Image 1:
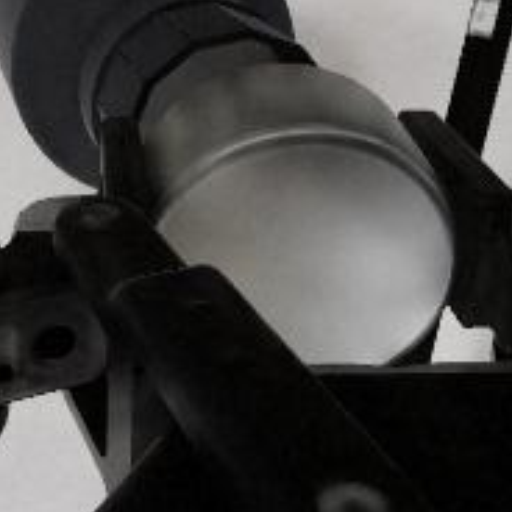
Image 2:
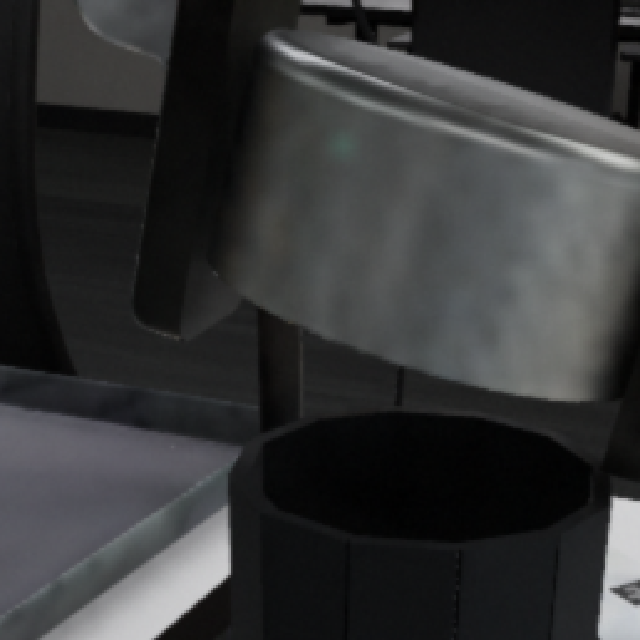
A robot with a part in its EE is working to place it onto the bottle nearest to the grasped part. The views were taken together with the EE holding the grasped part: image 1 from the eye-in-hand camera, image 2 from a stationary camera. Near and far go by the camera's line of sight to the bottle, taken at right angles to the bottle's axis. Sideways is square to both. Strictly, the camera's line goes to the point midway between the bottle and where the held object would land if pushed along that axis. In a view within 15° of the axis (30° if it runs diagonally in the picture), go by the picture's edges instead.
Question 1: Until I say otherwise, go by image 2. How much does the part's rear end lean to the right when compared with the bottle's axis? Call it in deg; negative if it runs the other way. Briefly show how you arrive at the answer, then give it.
Leading end at (427, 314)
20 mm back along its center line: (480, 134)
If it were straight, that would be at (433, 127)
The difference has a component of 47.1 px to the right
At about 9.47 px/mm, that's 47.1 / 9.47 = 5.0 mm
Its rear end leans asin(5.0 / 20) = 14° that way, so its leading end points to the left
So: 14

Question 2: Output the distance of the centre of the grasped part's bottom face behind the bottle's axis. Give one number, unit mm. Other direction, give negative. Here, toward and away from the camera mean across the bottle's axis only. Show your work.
Image 2: leading end at (427, 314), bottle at (422, 468)
Image 1: leading end at (272, 194), bottle at (234, 141)
Let g be the gap along the axis, d the offset away from image 2's camera, and s the offset to the right in image 2
s ≈ -0.1 mm
In image 2 it looks 17.0 mm out along the axis: 0.93 g + 0.36 d = 17.0
In image 1 it looks 11.2 mm out along the axis: 0.5 g + 0.75 d - 0.44 s = 11.2
Solving: g = 16.9 mm, d = 3.6 mm
So: 3.6

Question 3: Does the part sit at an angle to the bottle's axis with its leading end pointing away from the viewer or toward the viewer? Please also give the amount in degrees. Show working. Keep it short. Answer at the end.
If it were straight, the part would be seen about 75° from end-on
It's seen about 77° from end-on
Its rear end leans 77 - 75 = 2° away from the viewer, so its leading end points toward the viewer
So: 2° toward

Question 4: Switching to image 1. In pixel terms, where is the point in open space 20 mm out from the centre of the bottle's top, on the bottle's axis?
(276, 182)

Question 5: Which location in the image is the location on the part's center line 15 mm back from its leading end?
(287, 242)

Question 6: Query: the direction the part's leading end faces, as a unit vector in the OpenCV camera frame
[-0.01, -0.39, 0.92]

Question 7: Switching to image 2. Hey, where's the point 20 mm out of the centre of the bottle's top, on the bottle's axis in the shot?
(428, 295)

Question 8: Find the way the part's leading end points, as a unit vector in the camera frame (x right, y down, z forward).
[-0.28, 0.88, 0.40]

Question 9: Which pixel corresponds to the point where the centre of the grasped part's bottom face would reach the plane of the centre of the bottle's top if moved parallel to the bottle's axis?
(422, 456)

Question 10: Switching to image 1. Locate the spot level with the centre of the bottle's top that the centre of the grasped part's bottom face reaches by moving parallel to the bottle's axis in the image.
(238, 158)

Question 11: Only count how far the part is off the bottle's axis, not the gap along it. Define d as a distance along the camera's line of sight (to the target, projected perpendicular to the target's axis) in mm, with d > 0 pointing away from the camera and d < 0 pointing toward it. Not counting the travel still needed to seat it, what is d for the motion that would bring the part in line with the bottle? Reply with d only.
-3.4

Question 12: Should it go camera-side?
Yes.
